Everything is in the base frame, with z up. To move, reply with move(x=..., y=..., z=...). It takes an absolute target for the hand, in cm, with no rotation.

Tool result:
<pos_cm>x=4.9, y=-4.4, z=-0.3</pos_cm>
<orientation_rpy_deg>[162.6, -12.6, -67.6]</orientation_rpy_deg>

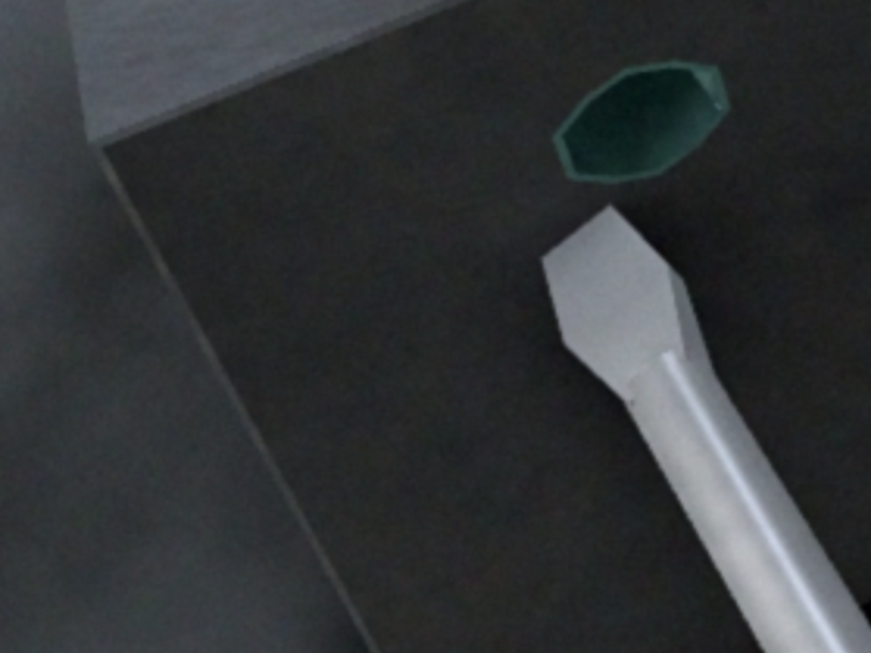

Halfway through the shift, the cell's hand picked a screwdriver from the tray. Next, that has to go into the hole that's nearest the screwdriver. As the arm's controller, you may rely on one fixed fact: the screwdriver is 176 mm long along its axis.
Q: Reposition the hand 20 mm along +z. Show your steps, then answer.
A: Now at x=4.9, y=-4.4, z=-0.3
Move by x=0.0, y=0.0, z=2.0
x: 4.9 + 0.0 = 4.9
y: -4.4 + 0.0 = -4.4
z: -0.3 + 2.0 = 1.7
Answer: move(x=4.9, y=-4.4, z=1.7)
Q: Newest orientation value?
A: [162.6, -12.6, -67.6]
